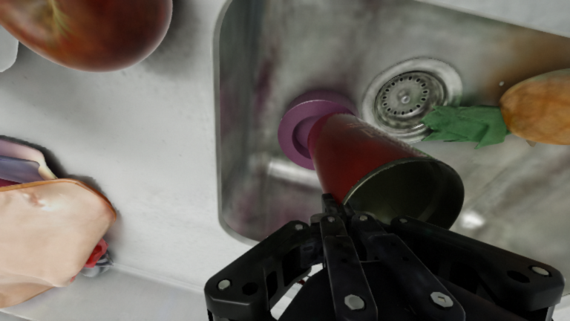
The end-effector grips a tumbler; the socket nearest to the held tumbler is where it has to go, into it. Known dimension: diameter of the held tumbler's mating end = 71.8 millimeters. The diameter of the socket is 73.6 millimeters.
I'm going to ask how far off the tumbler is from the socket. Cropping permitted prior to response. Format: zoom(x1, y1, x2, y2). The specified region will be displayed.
zoom(230, 30, 450, 250)
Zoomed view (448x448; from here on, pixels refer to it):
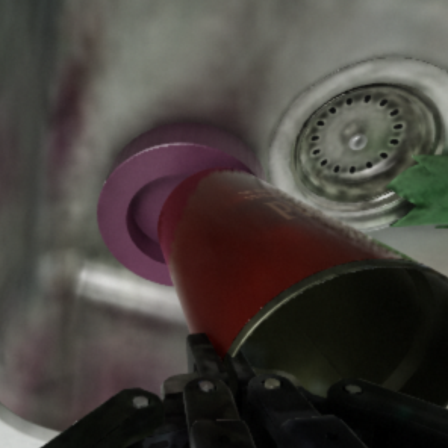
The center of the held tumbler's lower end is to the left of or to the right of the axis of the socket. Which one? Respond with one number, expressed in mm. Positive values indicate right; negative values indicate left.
20.2
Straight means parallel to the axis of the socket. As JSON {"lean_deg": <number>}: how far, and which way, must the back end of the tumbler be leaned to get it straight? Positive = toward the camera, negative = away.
{"lean_deg": -13}
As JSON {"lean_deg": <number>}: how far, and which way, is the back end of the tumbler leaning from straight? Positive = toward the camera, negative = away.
{"lean_deg": 13}
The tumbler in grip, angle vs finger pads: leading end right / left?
left
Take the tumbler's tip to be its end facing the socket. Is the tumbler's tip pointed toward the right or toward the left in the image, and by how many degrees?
Toward the left, 18°
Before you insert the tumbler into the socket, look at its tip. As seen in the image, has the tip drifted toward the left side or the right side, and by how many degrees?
The left side, 18 degrees
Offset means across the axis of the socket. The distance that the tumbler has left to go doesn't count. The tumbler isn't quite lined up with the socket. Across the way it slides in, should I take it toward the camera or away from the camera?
away
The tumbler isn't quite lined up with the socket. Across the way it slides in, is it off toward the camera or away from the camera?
toward
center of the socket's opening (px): (180, 224)
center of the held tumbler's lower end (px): (213, 222)
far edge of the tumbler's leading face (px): (211, 273)
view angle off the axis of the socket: 34 degrees
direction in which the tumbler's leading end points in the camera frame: [-0.12, -0.45, 0.88]
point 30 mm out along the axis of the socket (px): (177, 251)
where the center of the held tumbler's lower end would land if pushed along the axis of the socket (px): (214, 204)
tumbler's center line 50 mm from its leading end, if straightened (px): (211, 277)
